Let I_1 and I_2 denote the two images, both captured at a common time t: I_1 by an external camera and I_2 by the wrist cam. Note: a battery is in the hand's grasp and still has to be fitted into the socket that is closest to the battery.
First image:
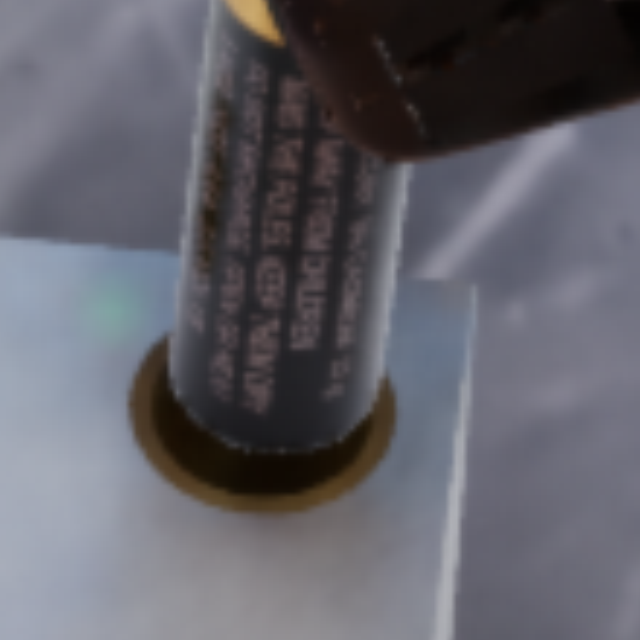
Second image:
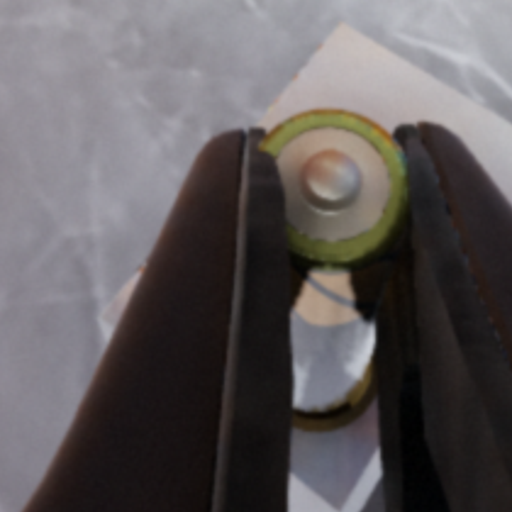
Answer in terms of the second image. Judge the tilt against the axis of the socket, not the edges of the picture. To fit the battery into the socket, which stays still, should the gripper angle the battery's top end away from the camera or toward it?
Angle the top end 2.6 degrees away from the camera.
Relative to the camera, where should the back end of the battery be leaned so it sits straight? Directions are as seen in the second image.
Away from the camera
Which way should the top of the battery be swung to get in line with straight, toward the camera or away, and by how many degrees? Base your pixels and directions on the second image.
Away from the camera, 2.6°
